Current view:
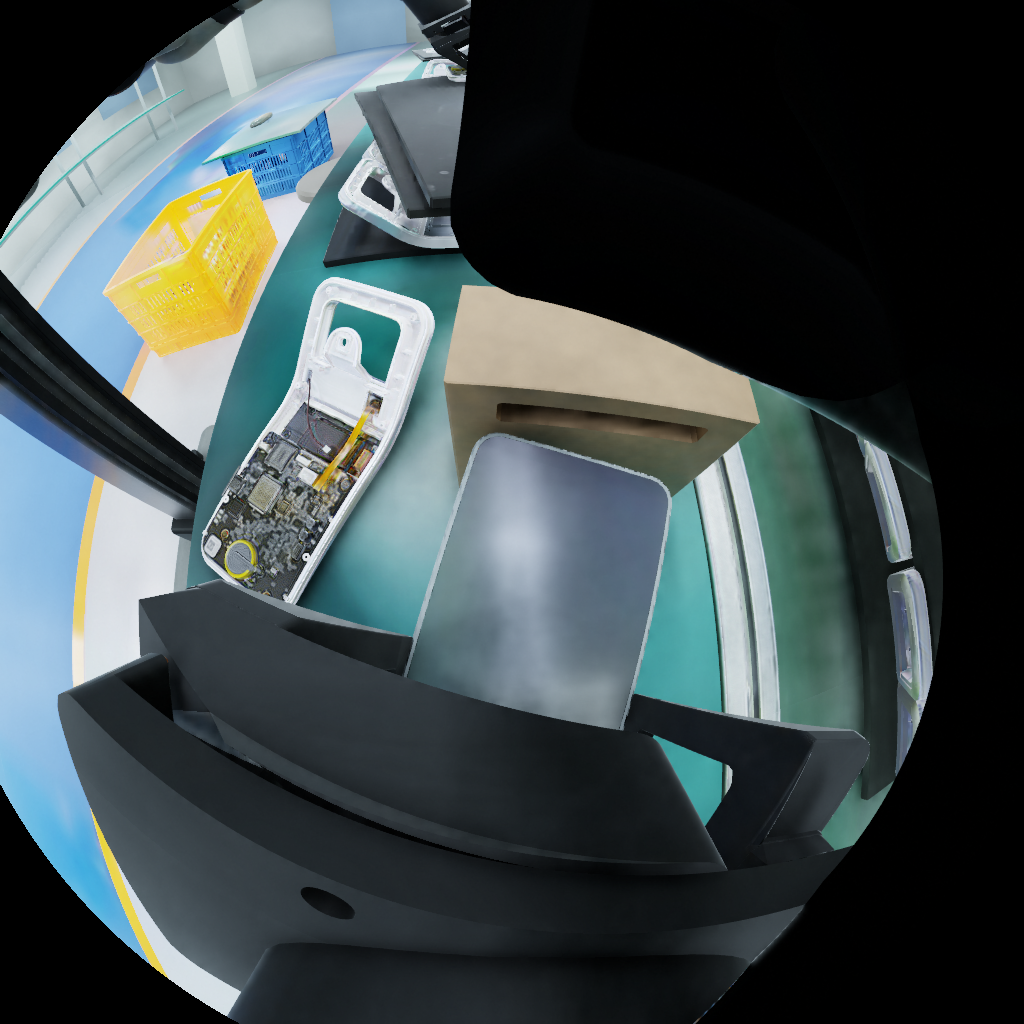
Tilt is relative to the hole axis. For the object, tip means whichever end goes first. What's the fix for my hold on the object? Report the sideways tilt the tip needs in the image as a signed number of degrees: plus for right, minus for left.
-12°
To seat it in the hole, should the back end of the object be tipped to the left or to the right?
right
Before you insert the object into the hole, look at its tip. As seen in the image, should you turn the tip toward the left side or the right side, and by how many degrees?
The left side, 12 degrees
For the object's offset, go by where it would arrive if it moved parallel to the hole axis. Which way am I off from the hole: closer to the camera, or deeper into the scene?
Deeper into the scene.
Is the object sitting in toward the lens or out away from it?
out
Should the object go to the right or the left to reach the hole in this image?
The right
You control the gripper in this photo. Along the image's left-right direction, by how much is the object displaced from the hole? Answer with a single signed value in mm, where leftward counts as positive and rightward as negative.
+10 mm
